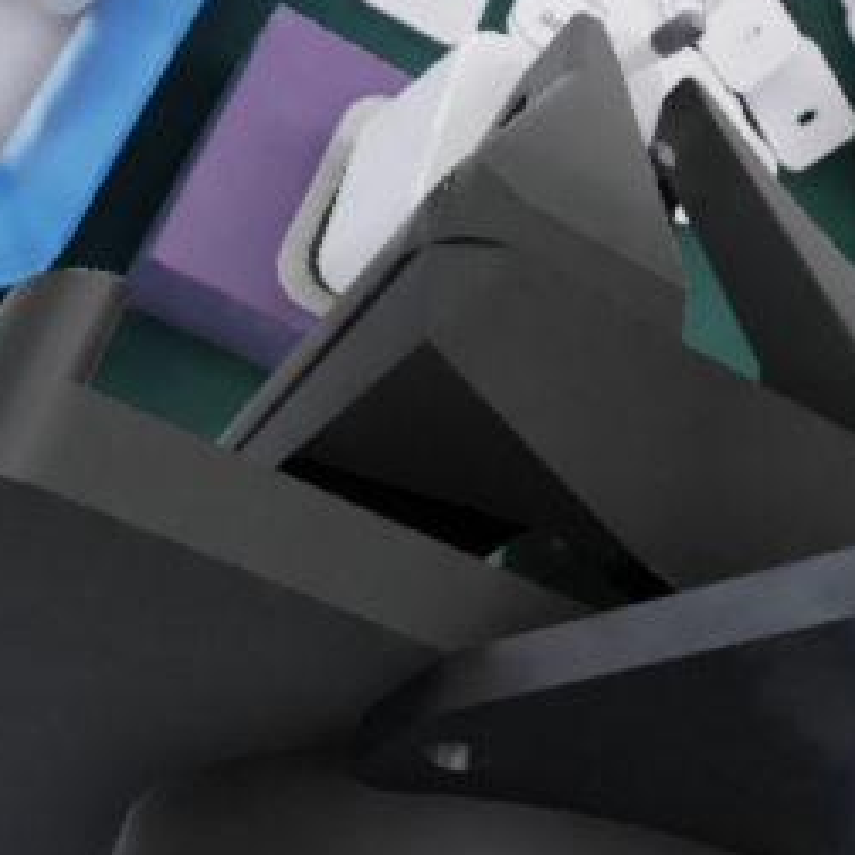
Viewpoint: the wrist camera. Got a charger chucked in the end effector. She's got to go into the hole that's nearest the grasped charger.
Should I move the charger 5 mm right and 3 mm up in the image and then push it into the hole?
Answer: No. Twist the charger 6° clockwise, as seen from its tail end. Then make that move, and push it straight in.

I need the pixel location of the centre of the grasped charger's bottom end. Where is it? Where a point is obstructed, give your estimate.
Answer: (427, 229)

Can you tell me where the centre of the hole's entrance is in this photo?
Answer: (419, 235)

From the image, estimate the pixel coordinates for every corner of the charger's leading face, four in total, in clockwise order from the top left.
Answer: (368, 105), (534, 179), (486, 352), (306, 284)

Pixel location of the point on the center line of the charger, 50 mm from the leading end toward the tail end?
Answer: (562, 153)

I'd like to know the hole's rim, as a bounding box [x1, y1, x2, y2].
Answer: [295, 111, 529, 361]

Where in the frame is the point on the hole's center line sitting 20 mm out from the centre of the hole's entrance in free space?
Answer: (461, 209)

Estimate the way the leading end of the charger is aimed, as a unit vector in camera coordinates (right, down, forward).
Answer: [-0.47, 0.21, 0.86]

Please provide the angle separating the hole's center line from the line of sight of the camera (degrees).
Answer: 25°

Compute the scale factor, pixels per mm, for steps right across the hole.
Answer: 5.1

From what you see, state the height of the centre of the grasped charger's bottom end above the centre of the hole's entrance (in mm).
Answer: 17 mm

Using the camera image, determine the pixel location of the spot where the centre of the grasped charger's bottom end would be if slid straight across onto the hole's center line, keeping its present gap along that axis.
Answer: (454, 213)

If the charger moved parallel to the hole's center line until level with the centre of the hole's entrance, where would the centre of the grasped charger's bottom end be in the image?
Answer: (393, 250)
